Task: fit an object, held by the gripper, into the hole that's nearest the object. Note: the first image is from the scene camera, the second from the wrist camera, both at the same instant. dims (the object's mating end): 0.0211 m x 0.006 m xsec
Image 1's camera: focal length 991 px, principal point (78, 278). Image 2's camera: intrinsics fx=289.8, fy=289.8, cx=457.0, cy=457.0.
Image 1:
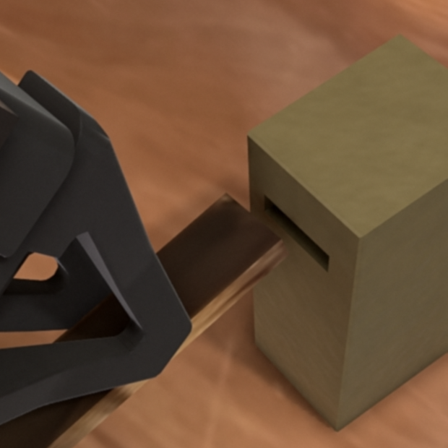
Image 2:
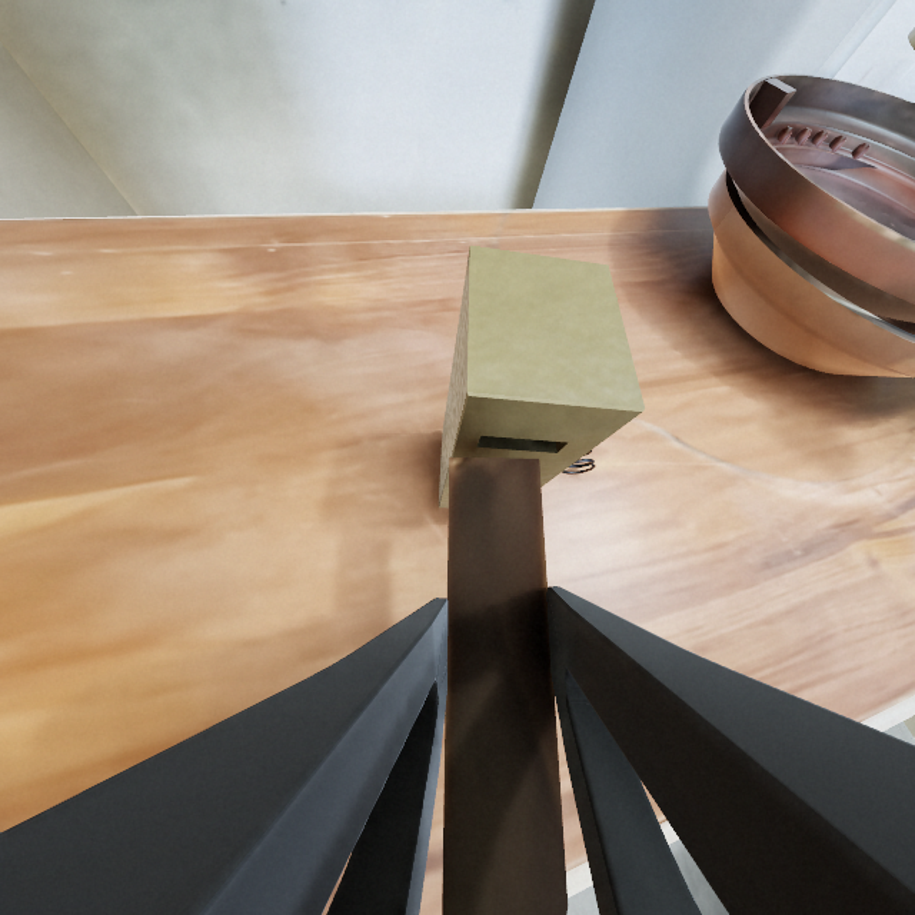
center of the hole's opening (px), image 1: (295, 232)
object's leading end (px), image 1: (257, 222)
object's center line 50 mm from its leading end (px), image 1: (89, 368)
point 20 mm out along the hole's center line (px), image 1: (223, 281)
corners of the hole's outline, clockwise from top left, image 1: (264, 193), (329, 256), (328, 272), (264, 211)
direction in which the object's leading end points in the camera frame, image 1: [0.76, -0.65, 0.04]
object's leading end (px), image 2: (493, 459)
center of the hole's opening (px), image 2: (521, 444)
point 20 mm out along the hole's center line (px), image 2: (526, 525)
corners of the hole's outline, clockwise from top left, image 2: (481, 435), (568, 442), (557, 453), (476, 447)
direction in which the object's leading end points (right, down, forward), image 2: [0.01, -0.98, 0.20]
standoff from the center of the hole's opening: 5 mm
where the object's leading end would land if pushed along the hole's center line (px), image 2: (493, 441)
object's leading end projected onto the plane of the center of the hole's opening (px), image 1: (274, 211)
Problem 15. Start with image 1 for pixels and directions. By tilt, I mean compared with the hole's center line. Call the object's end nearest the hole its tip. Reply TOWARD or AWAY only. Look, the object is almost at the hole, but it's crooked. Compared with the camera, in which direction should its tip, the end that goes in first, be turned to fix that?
AWAY
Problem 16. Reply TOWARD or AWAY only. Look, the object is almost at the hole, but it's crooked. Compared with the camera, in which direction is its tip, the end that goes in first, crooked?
TOWARD
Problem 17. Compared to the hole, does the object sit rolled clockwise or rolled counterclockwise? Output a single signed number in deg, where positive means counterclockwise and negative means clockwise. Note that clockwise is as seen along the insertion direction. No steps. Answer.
12
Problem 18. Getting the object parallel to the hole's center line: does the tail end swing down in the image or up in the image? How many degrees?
up, 7°
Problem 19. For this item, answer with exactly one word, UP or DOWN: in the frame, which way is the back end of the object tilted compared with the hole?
DOWN
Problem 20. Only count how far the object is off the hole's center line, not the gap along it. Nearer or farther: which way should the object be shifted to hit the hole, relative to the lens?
Nearer
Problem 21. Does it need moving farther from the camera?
No.
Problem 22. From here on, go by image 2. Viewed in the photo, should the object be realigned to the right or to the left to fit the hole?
Right
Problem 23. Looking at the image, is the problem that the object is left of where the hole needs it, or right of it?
It's left of it.
